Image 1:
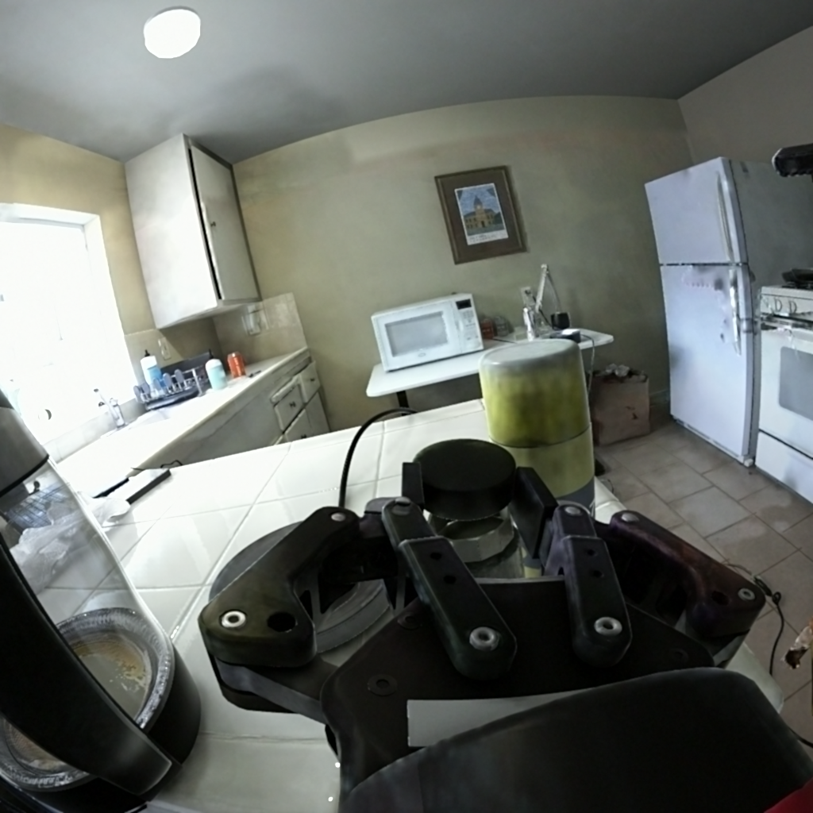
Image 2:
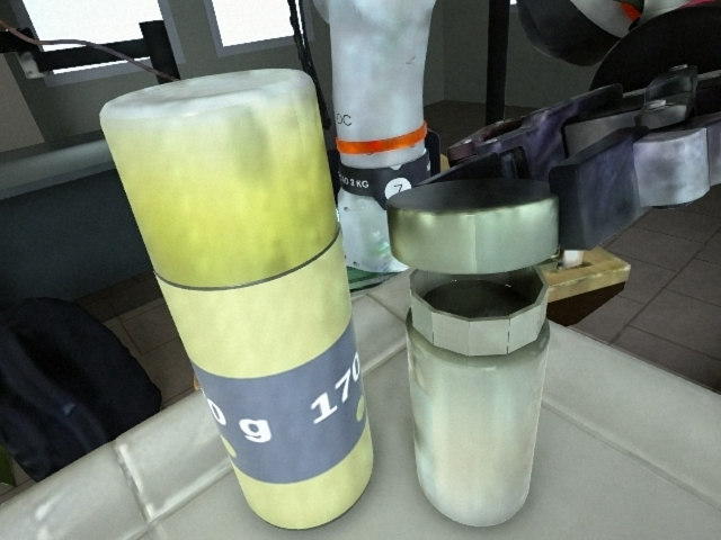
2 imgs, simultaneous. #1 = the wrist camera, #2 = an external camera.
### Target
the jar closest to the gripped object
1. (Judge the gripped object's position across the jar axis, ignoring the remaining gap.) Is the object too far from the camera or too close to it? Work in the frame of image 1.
Too far from the camera, by 2.3 mm.

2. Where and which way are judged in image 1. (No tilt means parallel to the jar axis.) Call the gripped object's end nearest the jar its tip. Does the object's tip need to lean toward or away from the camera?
It needs to lean toward the camera.

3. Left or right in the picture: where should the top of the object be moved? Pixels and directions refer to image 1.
Left

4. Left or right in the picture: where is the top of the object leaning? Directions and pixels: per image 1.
Right

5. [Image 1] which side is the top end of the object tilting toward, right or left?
right
